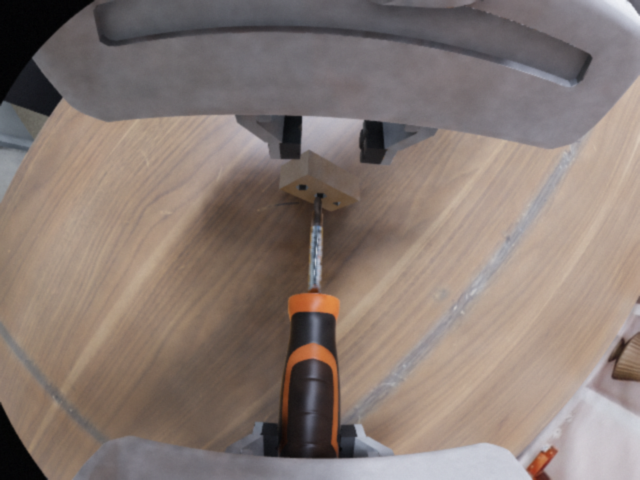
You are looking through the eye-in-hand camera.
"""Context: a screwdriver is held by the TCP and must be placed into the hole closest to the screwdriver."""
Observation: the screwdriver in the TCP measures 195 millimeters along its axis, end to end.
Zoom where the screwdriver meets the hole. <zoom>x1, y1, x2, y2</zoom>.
<zoom>260, 160, 360, 260</zoom>
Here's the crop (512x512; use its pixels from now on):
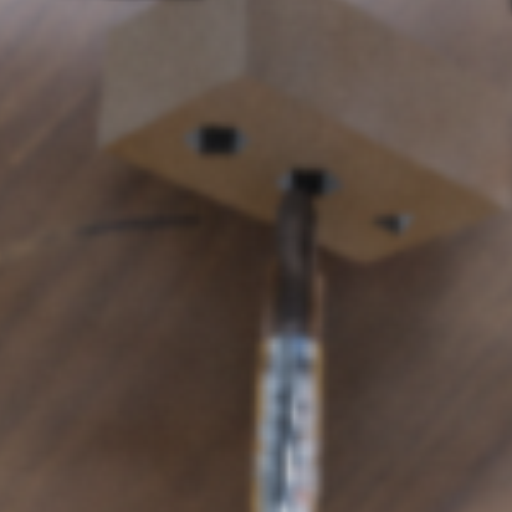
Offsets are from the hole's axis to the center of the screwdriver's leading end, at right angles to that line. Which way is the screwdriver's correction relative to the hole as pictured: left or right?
Right
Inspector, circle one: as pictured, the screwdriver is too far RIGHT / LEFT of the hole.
Left
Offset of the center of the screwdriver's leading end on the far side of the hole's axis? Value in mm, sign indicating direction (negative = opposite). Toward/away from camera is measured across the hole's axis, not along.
-1.7
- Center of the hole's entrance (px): (309, 183)
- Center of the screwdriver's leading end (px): (297, 189)
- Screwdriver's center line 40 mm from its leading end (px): (287, 458)
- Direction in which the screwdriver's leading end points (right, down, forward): [0.03, -0.92, 0.39]
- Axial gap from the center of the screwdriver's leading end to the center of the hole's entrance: 1.8 mm
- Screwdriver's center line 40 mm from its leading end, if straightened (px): (289, 465)
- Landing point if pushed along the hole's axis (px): (298, 177)
